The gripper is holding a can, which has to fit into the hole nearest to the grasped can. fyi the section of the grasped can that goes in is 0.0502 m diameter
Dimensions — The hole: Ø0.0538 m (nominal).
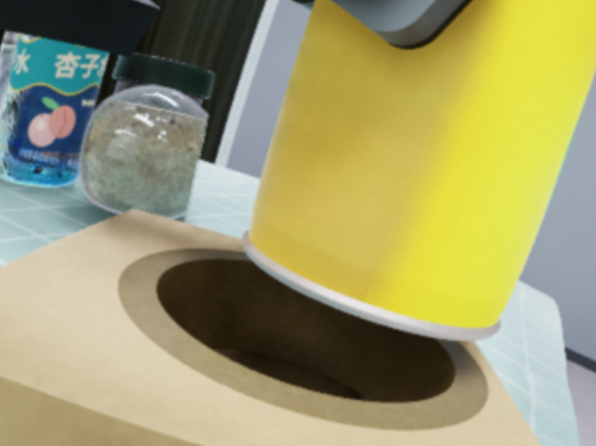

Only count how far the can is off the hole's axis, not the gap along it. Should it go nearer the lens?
Yes
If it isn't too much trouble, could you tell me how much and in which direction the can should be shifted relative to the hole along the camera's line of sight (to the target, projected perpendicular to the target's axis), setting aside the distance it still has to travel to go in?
9 mm toward the camera
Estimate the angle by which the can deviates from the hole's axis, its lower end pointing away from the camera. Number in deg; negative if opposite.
1
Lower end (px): (372, 278)
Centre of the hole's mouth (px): (310, 315)
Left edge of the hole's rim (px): (170, 267)
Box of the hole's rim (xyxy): [157, 259, 455, 402]
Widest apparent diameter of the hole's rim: 312 px
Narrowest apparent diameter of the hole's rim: 111 px
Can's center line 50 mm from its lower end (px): (459, 23)
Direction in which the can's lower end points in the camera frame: [-0.29, 0.88, 0.38]
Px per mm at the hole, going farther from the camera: 1.9
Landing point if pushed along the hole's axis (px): (359, 315)
